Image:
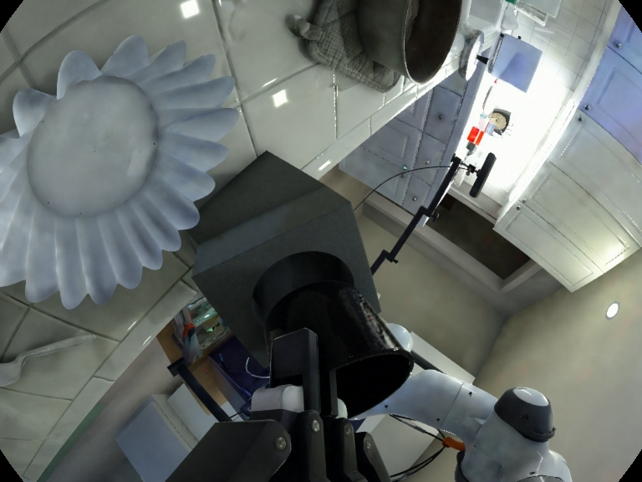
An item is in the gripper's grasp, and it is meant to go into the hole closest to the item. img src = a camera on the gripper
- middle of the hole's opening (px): (305, 299)
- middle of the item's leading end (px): (315, 319)
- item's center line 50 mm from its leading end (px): (343, 381)
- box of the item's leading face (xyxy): [264, 279, 361, 351]
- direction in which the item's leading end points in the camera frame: [-0.32, -0.48, 0.81]
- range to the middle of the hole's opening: 18.5 cm
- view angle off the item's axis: 50 degrees
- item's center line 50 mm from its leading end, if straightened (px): (342, 377)
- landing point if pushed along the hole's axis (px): (309, 306)

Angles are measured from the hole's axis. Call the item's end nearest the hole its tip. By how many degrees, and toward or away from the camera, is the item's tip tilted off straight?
5 degrees, toward the camera.

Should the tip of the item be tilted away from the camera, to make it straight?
Yes

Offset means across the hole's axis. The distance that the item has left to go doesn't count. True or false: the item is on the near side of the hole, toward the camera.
False

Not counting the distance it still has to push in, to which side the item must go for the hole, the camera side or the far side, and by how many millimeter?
To the camera side, 7.9 mm.
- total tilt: 5 degrees
